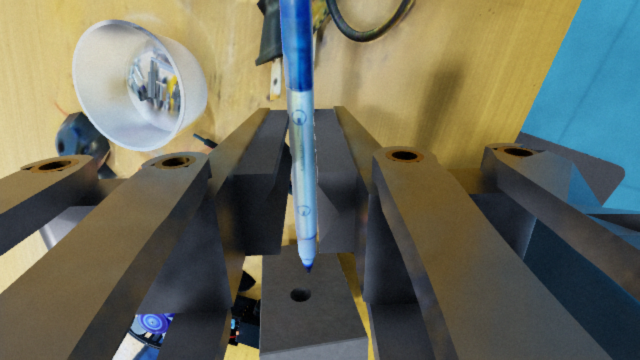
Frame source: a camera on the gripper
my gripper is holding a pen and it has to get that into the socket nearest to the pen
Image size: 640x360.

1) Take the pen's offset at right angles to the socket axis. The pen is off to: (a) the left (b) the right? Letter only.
b
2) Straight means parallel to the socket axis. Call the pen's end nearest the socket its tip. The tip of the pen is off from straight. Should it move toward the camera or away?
toward
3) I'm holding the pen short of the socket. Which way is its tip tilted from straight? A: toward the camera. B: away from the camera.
B
